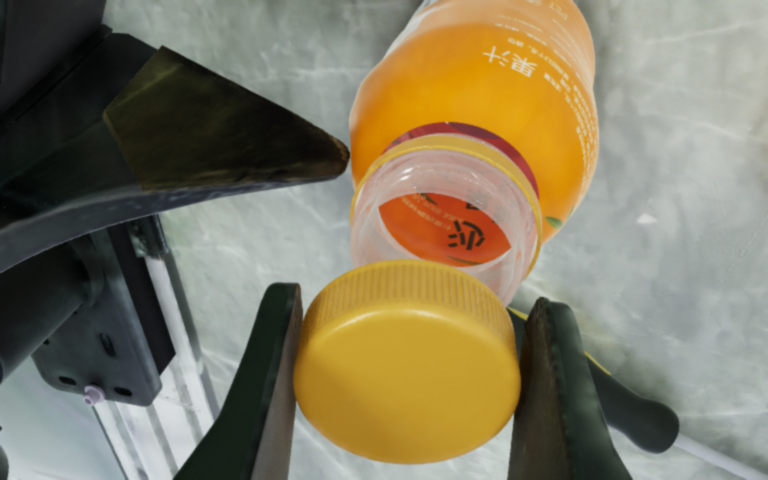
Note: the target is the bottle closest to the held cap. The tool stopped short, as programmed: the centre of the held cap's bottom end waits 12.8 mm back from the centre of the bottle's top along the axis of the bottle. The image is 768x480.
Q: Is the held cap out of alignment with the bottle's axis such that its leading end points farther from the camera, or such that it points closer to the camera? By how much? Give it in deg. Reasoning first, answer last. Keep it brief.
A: Leading end at [406, 344]
10 mm back along its center line: [406, 384]
If it were straight, that would be at [394, 384]
The difference has a component of 2.5 px closer to the camera
At about 3.74 px/mm, that's 2.5 / 3.74 = 0.7 mm
Its back end leans asin(0.7 / 10) = 4° that way, so its leading end points farther from the camera
=> 4 degrees farther
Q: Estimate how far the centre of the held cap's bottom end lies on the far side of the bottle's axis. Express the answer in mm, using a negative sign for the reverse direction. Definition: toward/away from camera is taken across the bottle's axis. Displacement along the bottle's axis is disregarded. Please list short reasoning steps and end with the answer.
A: Leading end at [406, 344], bottle at [433, 262]
Gap along the axis ≈ 12.8 mm
Pushed straight on, it lands at [420, 301]
Its miss has a component of 41.3 px farther from the camera
Scale that way ≈ 3.8 px/mm
Offset = 41.3 / 3.8 = 10.9 mm
=> 10.9
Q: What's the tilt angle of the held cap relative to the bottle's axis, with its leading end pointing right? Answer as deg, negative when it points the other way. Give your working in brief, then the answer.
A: Leading end at [406, 344]
10 mm back along its center line: [406, 384]
If it were straight, that would be at [394, 384]
The difference has a component of 11.1 px right
At about 5.67 px/mm, that's 11.1 / 5.67 = 2.0 mm
Its back end leans asin(2.0 / 10) = 12° that way, so its leading end points left
=> -12
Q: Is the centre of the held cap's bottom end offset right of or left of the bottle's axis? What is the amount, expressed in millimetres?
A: 0.1 mm left
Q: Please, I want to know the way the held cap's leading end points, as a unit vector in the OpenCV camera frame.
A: [0.04, -0.56, 0.83]
